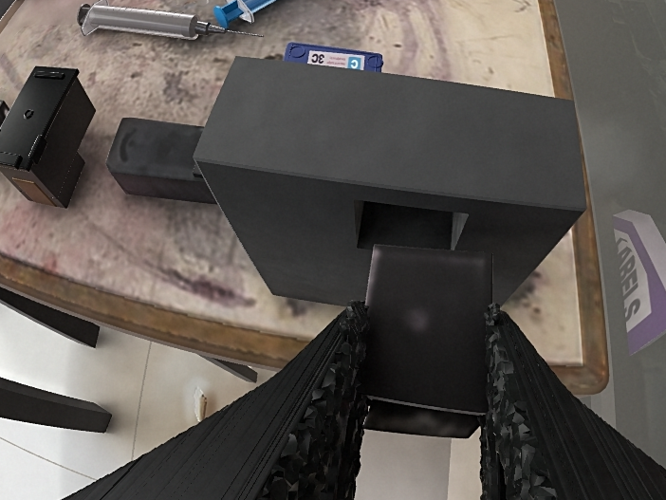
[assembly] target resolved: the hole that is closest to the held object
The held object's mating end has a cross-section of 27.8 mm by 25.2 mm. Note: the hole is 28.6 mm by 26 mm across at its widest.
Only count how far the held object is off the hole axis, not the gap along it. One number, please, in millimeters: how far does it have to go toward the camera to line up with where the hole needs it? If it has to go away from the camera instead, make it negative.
-4.8 mm

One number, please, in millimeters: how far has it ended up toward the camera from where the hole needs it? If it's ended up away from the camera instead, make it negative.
+4.8 mm

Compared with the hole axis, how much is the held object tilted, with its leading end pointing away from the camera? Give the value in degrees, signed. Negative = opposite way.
-1

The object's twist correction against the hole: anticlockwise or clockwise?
The twist correction is clockwise.

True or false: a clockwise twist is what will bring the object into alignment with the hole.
True

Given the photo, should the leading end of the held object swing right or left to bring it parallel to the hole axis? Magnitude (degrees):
Left, 1°

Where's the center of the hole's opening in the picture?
(407, 233)

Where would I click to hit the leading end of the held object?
(434, 270)

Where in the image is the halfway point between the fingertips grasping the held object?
(427, 326)

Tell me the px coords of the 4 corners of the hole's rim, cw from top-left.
(353, 199), (469, 213), (450, 259), (356, 248)

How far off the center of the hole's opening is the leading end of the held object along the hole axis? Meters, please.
0.0110 m

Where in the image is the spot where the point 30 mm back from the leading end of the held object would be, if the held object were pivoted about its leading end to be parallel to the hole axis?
(423, 400)

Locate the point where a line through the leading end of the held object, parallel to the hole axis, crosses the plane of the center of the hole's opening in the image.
(437, 227)
